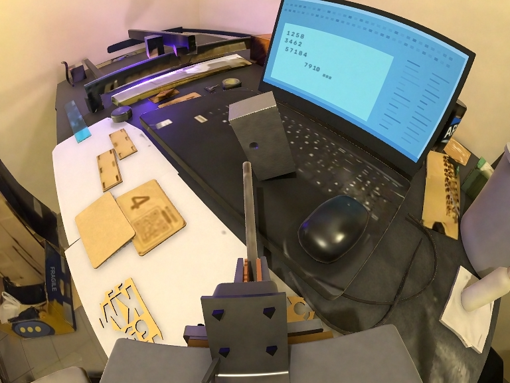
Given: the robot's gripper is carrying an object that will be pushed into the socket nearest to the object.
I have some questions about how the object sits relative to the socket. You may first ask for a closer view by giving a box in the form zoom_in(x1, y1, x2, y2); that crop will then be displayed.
zoom_in(190, 100, 290, 200)
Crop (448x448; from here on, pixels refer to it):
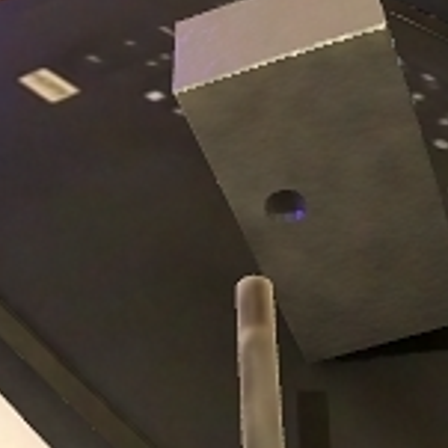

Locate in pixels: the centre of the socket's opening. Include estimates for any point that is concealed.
[285, 206]

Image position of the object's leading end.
[254, 287]

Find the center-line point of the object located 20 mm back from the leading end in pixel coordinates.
[258, 359]

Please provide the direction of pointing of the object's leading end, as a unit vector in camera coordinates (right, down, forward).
[-0.06, -0.83, 0.55]

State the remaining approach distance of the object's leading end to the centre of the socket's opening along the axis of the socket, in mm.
31.0 mm

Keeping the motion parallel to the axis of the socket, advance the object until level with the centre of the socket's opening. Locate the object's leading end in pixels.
[248, 201]

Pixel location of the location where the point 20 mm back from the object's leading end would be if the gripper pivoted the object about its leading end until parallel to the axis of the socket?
[258, 352]

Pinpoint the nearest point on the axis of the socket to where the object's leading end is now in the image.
[294, 292]

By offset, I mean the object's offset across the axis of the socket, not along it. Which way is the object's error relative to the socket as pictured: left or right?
Left

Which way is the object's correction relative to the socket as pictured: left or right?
Right

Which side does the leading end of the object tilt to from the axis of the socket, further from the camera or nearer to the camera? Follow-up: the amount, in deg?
Nearer, 6°

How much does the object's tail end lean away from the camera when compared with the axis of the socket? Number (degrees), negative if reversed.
6

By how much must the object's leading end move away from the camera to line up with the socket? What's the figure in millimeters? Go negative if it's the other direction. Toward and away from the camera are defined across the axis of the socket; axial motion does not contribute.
2.7
